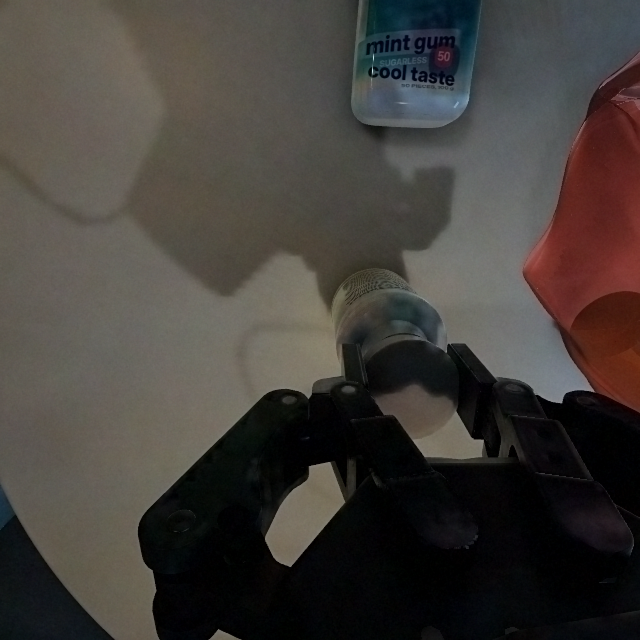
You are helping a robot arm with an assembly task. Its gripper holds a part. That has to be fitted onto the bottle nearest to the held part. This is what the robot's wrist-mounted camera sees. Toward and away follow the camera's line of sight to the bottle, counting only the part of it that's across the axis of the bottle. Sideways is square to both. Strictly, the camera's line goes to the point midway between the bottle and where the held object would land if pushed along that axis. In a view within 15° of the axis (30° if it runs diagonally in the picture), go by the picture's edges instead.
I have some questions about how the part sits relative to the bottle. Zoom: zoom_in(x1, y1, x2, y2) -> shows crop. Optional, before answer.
zoom_in(310, 300, 490, 480)
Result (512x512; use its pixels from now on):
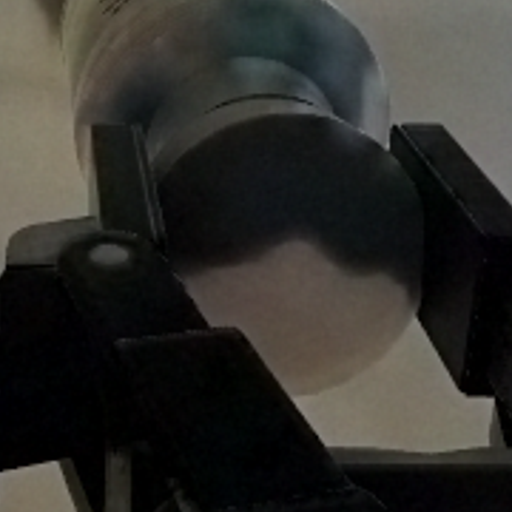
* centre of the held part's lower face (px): (266, 232)
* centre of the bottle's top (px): (260, 185)
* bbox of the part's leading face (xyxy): [130, 98, 401, 363]
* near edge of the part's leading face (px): (204, 114)
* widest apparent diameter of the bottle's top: 199 px
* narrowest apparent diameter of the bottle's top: 176 px
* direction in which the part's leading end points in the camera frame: [0.01, -0.11, 0.99]
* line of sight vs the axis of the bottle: 27 deg
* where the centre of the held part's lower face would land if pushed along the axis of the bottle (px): (244, 188)
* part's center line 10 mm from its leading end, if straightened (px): (281, 266)
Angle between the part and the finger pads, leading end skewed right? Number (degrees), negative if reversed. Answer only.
0
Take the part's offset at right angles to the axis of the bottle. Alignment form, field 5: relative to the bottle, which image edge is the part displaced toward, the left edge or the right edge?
Left edge
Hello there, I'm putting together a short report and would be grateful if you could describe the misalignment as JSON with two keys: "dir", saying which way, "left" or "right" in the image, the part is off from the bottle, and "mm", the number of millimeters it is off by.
{"dir": "left", "mm": 2.4}
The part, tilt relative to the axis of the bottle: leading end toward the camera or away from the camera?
away
